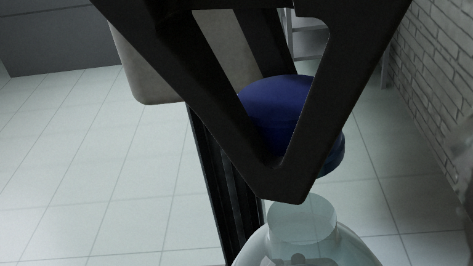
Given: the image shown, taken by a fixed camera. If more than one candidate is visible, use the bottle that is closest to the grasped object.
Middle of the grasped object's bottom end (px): [289, 149]
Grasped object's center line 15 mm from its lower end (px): [286, 109]
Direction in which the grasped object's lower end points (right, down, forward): [0.12, 0.84, 0.52]
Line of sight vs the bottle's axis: 41°
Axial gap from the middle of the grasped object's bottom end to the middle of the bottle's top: 32.8 mm
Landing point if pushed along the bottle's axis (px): [294, 216]
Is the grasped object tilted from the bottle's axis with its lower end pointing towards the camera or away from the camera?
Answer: Towards
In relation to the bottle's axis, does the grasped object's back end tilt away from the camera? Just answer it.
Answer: Yes
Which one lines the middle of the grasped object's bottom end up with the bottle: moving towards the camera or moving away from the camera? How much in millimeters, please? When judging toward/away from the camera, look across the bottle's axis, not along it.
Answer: 0.2 mm towards
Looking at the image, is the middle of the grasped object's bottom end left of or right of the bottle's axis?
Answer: Left
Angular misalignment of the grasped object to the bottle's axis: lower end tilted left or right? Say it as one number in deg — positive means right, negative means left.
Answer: -1
